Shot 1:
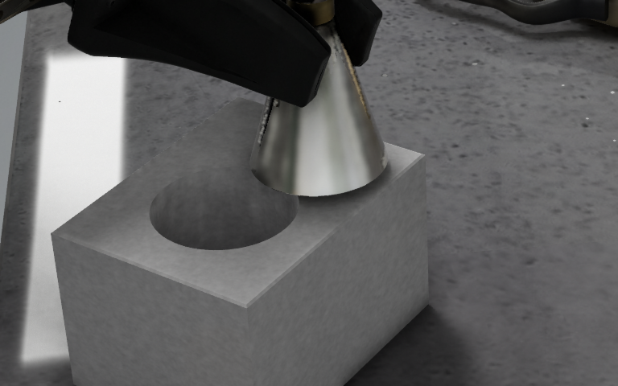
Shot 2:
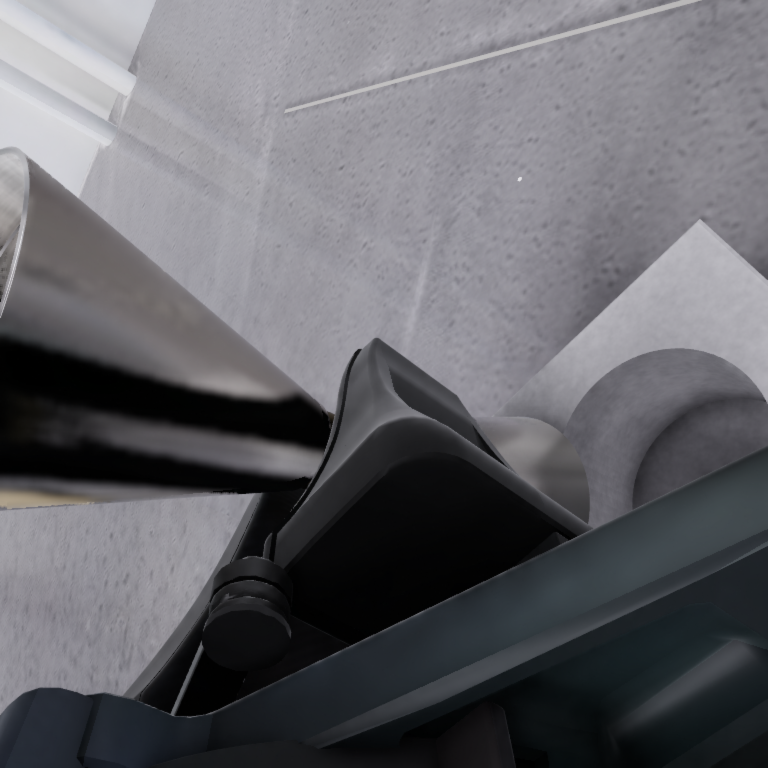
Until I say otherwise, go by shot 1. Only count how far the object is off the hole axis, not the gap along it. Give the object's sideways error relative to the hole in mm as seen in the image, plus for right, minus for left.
+29.0 mm
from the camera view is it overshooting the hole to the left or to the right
to the right
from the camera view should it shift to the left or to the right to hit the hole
to the left
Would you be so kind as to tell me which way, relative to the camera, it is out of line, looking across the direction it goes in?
Away from the camera
